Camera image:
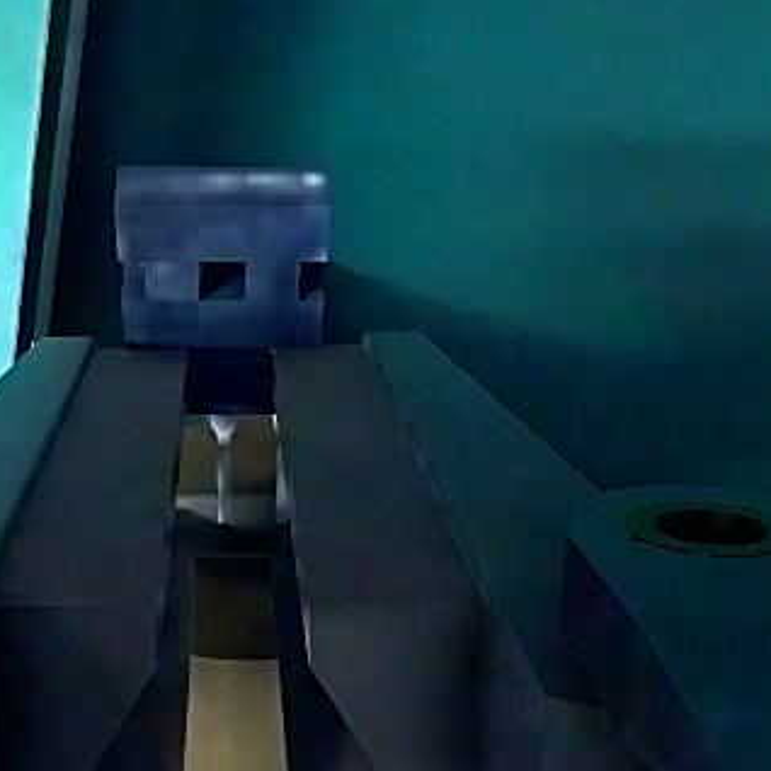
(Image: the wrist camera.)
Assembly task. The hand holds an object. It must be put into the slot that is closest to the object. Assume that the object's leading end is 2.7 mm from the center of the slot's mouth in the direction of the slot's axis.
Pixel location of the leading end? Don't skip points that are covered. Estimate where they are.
x=224, y=521
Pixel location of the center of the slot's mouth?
x=255, y=525
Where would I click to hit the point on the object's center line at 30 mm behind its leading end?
x=222, y=259
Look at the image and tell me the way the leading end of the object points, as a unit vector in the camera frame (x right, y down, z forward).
[0.01, 0.62, 0.78]
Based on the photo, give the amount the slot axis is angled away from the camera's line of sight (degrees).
55°
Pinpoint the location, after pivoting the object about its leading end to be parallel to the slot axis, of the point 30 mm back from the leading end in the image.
x=212, y=218
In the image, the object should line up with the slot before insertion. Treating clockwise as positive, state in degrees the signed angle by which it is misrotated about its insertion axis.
-2°
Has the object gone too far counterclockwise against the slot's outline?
Yes
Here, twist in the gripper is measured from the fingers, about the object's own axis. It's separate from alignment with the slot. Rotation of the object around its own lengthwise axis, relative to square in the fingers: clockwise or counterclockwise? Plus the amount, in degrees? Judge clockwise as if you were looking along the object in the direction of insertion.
Clockwise, 1°
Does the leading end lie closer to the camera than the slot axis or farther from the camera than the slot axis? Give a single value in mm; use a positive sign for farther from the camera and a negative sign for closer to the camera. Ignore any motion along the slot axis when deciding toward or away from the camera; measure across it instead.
-3
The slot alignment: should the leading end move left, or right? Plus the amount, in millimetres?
Right, 3 mm
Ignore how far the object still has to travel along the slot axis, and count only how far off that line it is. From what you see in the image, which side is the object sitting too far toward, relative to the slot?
The left
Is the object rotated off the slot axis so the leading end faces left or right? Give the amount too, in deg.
Left, 1°
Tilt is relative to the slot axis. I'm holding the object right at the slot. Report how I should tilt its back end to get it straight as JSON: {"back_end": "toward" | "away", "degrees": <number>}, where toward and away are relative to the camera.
{"back_end": "away", "degrees": 12}
